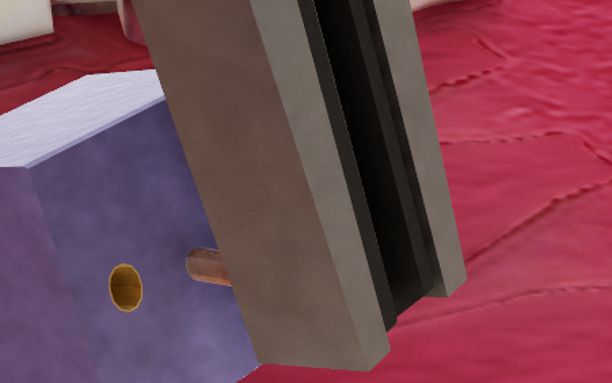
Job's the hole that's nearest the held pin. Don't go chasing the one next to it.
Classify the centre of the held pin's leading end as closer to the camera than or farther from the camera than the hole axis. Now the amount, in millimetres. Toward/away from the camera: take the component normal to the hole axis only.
7 mm farther
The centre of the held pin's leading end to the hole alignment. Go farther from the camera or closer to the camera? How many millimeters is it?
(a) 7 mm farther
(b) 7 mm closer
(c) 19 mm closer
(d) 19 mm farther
b
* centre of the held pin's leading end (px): (192, 263)
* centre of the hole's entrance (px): (125, 287)
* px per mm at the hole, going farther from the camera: 7.3
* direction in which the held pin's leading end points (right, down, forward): [-0.78, -0.08, 0.62]
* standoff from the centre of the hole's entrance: 2 mm
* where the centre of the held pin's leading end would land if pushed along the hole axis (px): (179, 262)
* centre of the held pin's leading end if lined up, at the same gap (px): (139, 288)
